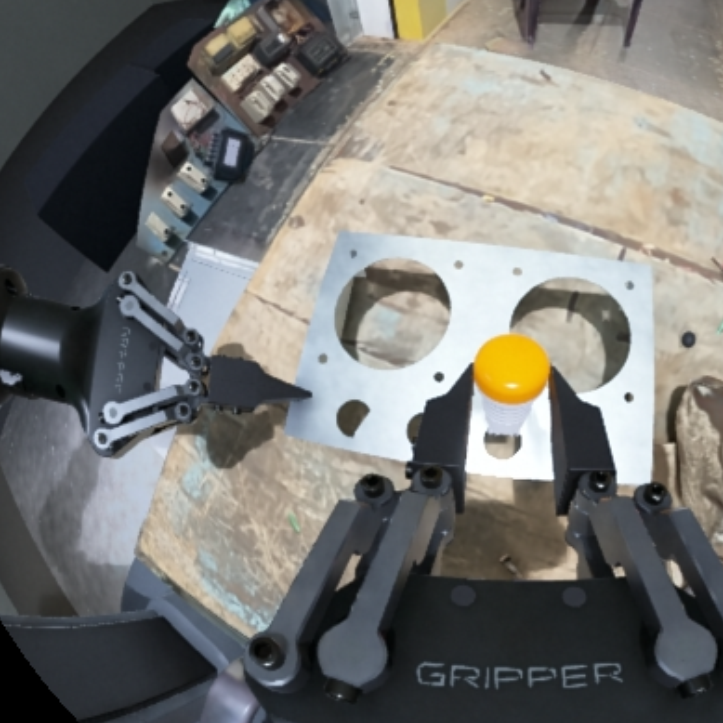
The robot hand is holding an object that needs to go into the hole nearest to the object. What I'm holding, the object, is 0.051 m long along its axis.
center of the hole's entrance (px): [502, 441]
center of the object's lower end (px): [504, 425]
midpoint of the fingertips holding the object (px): [511, 366]
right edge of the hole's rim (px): [523, 441]
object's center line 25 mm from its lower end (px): [508, 396]
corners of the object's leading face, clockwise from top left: [489, 413], [519, 415], [519, 437], [488, 436]
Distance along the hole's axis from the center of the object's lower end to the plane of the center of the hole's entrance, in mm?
Can't tell exactly from nearly end-on: about 19 to 42 mm. A look from the side would settle it.
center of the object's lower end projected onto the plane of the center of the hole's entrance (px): [502, 433]
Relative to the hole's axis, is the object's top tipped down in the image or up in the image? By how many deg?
21° up
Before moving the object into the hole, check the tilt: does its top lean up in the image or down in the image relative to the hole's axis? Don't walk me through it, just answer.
up
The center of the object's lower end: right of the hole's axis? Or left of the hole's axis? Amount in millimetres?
0 mm
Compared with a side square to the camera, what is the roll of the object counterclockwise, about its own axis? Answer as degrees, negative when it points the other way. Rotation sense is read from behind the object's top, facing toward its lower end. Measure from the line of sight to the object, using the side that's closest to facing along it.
5
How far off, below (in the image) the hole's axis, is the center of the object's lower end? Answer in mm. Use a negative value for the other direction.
-4
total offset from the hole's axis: 4 mm
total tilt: 21°
